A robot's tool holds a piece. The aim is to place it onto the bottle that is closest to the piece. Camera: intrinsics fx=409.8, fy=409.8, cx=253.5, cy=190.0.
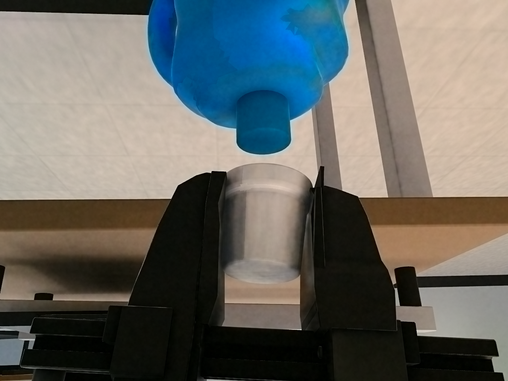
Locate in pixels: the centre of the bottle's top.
(263, 142)

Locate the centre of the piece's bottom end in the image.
(266, 186)

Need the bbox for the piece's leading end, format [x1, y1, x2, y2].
[220, 161, 312, 207]

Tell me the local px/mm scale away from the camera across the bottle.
1.7

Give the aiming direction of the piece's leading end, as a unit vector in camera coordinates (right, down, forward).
[0.07, -0.88, 0.47]

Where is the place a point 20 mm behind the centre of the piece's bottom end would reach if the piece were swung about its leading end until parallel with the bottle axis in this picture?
(269, 260)

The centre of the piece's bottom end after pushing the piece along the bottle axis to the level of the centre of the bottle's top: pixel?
(264, 143)

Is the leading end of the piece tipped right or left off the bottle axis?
Right

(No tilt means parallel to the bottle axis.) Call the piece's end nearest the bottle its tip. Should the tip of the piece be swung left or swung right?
It should be swung left.

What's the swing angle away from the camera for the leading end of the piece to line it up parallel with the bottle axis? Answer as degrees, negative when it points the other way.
-6

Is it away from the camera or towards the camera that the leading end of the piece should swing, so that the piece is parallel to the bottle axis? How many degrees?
Towards, 6 degrees

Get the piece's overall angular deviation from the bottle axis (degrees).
8 degrees
